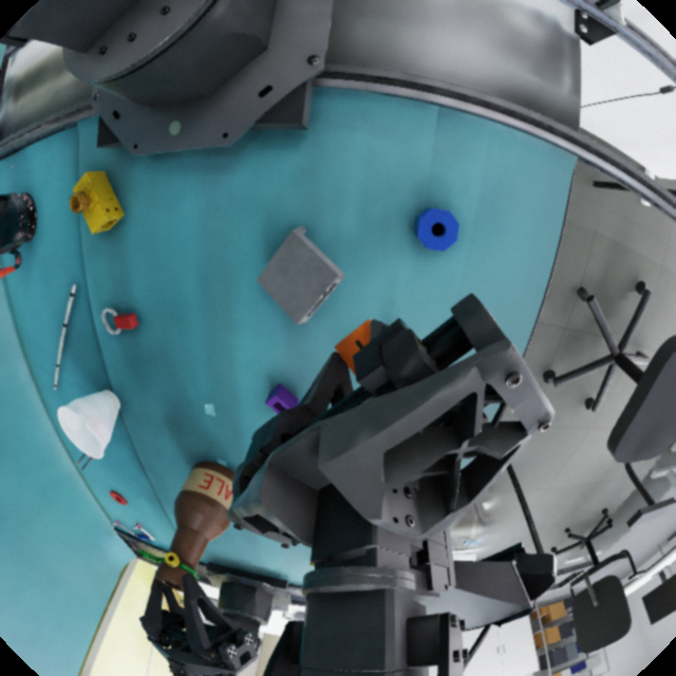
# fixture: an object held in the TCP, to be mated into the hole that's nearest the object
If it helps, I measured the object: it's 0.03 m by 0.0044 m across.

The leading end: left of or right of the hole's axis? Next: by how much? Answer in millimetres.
left, 1 mm
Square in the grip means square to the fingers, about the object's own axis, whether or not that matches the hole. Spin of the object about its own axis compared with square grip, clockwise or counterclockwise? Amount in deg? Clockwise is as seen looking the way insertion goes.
clockwise, 7 degrees
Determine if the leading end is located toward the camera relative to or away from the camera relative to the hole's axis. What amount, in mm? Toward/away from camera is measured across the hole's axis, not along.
Hard to tell from this view: somewhere between 4 mm toward and 8 mm away. A closer look or another angle would help.
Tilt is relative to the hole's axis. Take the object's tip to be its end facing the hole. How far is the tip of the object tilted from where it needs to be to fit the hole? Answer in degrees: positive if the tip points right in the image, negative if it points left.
+7°
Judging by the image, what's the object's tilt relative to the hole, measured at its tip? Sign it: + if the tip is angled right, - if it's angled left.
7°
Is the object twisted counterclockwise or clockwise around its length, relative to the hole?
clockwise
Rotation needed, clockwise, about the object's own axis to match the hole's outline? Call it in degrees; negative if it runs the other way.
-8
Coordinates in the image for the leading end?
(351, 332)
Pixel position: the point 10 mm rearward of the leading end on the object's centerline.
(360, 345)
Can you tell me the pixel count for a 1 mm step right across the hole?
1.5
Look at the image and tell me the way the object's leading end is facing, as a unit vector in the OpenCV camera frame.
[-0.59, -0.79, 0.14]
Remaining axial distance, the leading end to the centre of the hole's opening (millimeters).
30 mm
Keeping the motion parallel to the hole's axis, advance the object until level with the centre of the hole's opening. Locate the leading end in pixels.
(320, 300)
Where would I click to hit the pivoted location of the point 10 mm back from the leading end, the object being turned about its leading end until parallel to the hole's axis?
(362, 343)
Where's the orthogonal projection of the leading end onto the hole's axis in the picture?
(352, 332)
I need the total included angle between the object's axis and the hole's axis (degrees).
7 degrees
